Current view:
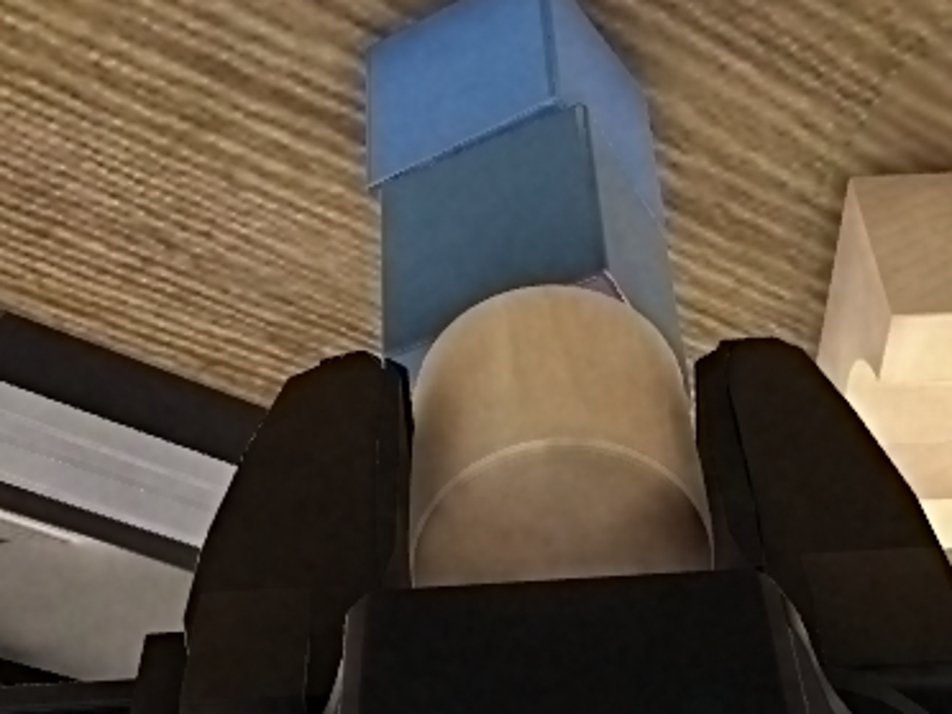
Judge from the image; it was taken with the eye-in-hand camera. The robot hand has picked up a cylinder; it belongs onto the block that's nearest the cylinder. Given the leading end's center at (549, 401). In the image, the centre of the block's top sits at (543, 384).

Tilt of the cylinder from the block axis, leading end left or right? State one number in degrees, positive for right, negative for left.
0
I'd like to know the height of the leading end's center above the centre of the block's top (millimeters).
15.4 mm
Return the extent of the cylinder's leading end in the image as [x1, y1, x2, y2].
[415, 283, 683, 512]
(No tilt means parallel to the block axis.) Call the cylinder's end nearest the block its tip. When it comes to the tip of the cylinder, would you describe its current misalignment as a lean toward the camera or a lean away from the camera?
Away
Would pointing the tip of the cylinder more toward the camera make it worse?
No
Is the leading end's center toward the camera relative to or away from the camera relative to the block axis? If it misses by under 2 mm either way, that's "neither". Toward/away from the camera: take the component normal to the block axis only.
Toward
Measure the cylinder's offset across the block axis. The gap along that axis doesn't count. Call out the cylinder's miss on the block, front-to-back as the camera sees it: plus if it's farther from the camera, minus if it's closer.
-16.2 mm
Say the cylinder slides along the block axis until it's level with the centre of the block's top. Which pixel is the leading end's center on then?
(539, 296)
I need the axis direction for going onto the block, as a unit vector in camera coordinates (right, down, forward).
[-0.05, -0.72, 0.69]
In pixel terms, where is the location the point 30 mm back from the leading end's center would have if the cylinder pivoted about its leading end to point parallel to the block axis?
(571, 644)
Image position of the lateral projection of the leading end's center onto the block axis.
(552, 488)
